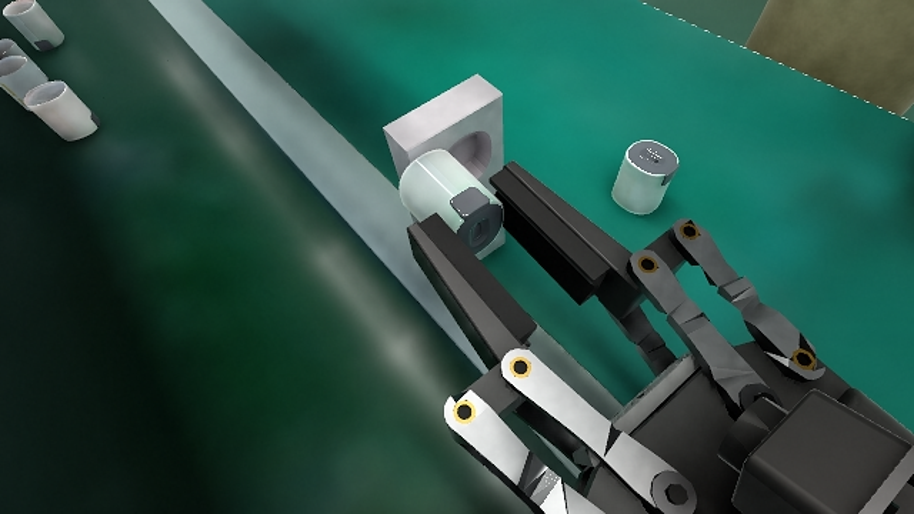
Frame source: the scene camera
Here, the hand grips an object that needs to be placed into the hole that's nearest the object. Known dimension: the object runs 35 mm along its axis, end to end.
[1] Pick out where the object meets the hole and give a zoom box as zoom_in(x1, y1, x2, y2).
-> zoom_in(280, 40, 530, 290)
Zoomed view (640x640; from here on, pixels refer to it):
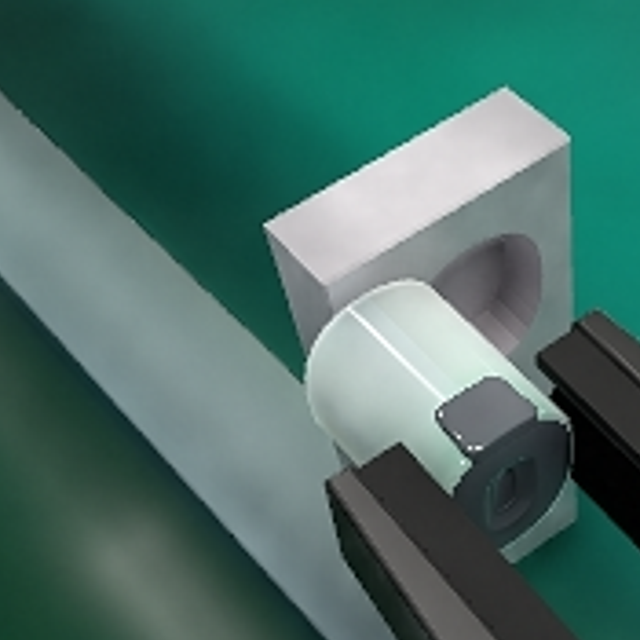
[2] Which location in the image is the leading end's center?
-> (376, 360)
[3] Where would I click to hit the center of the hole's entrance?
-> (478, 314)
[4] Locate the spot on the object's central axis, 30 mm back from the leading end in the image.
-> (489, 472)
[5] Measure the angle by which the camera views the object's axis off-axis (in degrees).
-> 52°
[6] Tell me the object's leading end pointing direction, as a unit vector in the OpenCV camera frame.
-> [-0.60, -0.65, 0.47]
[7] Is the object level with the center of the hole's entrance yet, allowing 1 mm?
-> Yes
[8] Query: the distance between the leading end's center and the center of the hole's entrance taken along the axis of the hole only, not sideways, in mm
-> 0 mm
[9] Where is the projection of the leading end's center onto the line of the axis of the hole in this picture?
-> (479, 315)
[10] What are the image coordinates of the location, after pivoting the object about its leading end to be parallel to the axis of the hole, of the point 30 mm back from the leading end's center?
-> (486, 474)
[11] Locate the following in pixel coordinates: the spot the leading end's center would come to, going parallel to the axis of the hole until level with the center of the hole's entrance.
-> (375, 359)
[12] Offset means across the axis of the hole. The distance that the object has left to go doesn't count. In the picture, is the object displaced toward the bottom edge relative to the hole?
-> Yes
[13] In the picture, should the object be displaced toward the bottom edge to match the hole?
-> No
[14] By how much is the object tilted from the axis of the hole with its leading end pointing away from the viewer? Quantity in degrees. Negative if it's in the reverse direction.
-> 0
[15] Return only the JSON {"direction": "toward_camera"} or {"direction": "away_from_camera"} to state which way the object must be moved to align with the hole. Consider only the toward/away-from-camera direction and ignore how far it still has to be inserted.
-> {"direction": "away_from_camera"}
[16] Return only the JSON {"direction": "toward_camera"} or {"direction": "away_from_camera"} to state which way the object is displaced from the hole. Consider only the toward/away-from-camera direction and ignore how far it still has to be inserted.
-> {"direction": "toward_camera"}
